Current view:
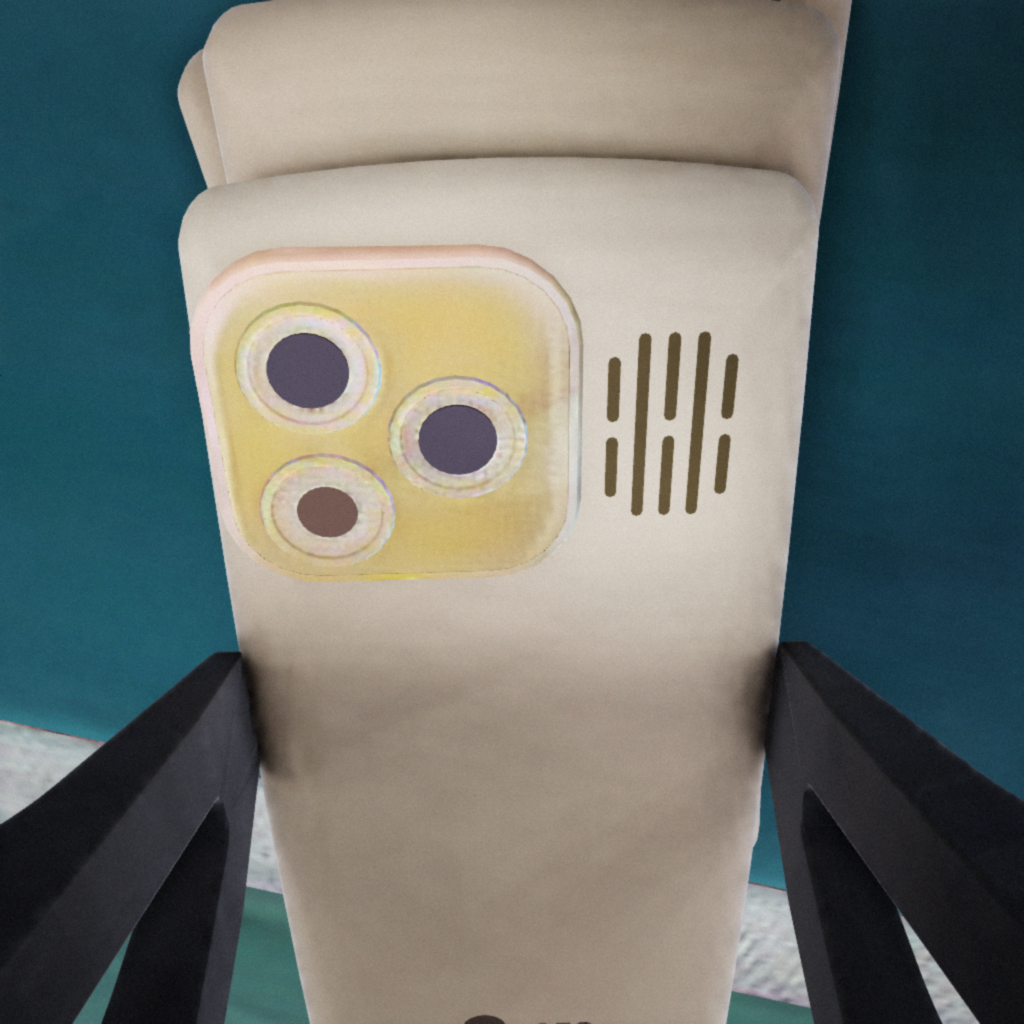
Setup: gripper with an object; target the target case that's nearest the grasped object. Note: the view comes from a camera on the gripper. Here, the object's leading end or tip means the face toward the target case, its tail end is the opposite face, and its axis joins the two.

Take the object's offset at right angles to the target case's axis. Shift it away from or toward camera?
Toward

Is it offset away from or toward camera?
Away

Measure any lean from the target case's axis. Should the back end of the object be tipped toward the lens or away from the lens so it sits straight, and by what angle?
Away from the lens, 10°

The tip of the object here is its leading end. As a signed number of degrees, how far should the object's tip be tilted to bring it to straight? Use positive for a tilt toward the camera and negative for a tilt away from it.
+10°

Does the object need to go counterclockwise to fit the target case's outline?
Yes

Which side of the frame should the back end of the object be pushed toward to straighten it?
Left

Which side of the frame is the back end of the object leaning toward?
Right

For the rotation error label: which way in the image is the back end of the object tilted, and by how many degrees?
Right, 8°

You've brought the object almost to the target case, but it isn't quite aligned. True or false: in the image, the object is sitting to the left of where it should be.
False
